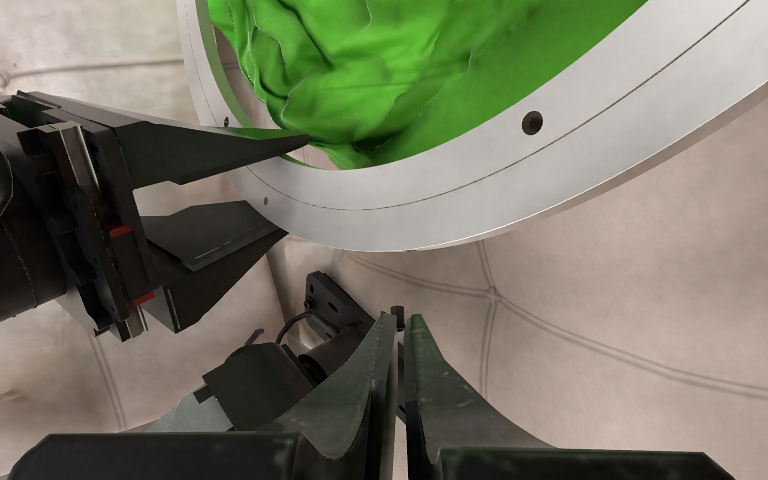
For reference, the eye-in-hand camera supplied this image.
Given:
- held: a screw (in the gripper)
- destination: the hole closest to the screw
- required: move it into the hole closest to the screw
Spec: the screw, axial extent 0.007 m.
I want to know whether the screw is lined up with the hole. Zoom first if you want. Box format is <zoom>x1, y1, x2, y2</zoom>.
<zoom>330, 210, 470, 350</zoom>
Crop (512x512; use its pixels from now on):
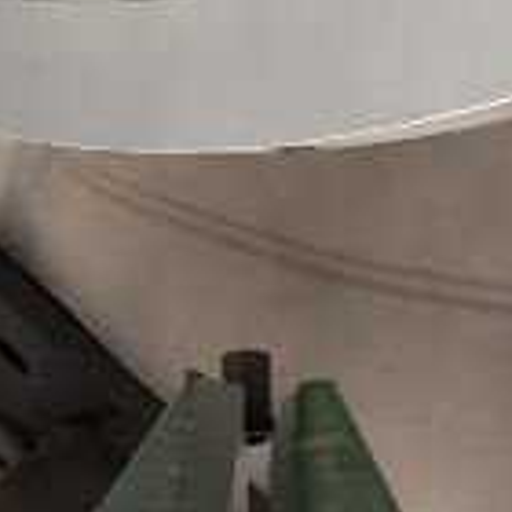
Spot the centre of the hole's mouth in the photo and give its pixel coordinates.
(295, 148)
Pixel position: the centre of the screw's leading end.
(245, 357)
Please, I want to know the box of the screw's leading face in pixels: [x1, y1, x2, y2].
[221, 349, 270, 366]
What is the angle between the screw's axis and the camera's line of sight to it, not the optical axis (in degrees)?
70
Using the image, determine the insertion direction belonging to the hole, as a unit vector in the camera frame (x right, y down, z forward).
[-0.04, -1.00, 0.07]
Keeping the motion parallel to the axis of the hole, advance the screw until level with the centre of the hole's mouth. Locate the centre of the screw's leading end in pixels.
(237, 150)
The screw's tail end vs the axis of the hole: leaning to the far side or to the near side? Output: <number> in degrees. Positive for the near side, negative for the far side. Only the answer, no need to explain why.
23
